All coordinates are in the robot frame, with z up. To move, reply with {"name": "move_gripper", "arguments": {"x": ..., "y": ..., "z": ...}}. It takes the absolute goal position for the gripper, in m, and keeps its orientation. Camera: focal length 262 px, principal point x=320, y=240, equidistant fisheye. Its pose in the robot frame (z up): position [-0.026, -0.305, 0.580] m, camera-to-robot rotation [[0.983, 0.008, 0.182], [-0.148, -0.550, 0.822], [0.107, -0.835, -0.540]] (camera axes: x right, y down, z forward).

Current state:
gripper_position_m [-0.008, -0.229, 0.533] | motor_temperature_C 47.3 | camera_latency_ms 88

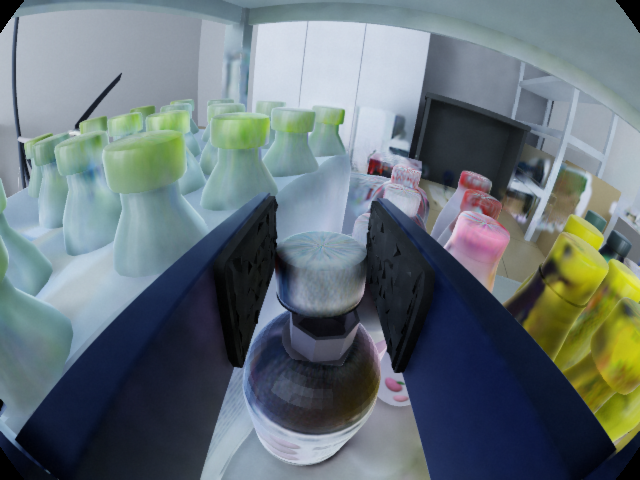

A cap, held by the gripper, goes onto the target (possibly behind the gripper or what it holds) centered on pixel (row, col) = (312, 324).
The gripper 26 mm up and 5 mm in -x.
{"name": "move_gripper", "arguments": {"x": -0.013, "y": -0.229, "z": 0.559}}
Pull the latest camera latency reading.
88 ms
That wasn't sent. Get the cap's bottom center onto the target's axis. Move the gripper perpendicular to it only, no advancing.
{"name": "move_gripper", "arguments": {"x": -0.006, "y": -0.234, "z": 0.533}}
